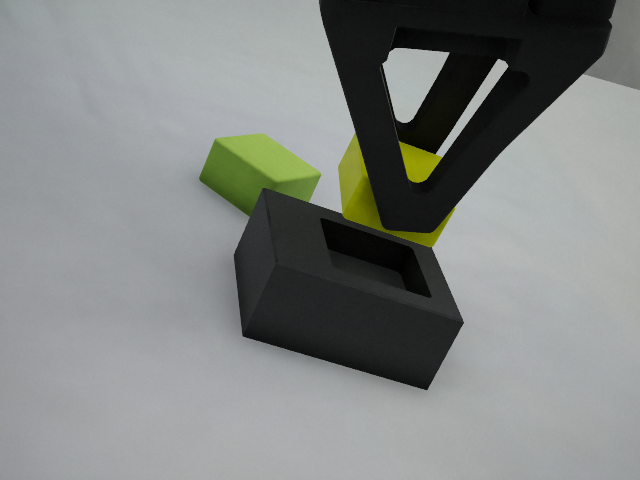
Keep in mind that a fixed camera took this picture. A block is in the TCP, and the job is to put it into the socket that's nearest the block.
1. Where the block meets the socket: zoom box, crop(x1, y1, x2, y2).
crop(260, 110, 500, 350)
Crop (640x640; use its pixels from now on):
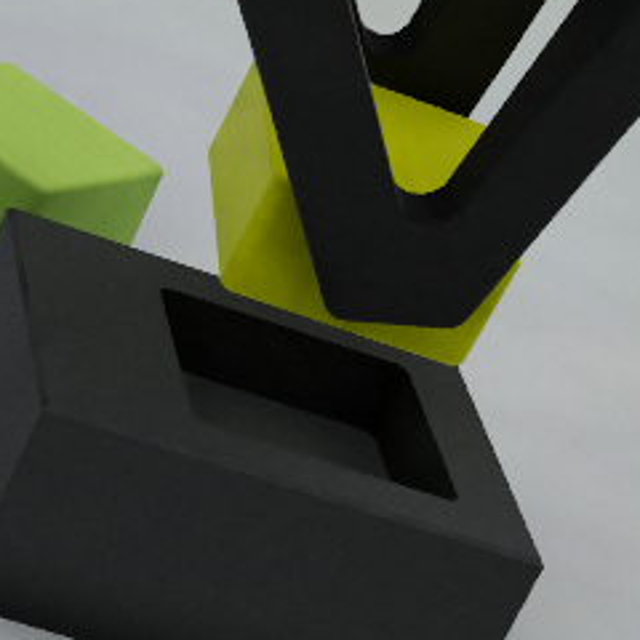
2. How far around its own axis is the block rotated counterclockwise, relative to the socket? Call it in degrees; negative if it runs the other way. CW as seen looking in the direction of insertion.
-2
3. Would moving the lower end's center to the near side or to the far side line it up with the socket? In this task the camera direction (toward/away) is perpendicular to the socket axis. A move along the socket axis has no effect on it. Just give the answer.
Near side
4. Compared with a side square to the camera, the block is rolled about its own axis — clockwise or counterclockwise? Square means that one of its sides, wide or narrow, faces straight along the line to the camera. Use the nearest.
Counterclockwise
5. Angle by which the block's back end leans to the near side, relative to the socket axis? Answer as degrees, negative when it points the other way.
8
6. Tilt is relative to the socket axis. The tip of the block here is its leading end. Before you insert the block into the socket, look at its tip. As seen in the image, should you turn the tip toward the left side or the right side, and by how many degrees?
The right side, 2 degrees
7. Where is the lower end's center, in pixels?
(330, 259)
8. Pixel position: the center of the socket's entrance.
(305, 391)
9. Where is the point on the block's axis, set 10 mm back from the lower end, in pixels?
(370, 186)
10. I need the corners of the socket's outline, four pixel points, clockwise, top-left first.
(158, 284), (406, 366), (461, 504), (193, 419)
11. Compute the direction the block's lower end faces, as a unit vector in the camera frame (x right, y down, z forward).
[-0.39, 0.76, 0.51]
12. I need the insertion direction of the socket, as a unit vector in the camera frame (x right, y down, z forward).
[-0.39, 0.83, 0.39]
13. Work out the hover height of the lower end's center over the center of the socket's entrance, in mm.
10.8
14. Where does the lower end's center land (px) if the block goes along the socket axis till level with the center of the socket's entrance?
(289, 342)
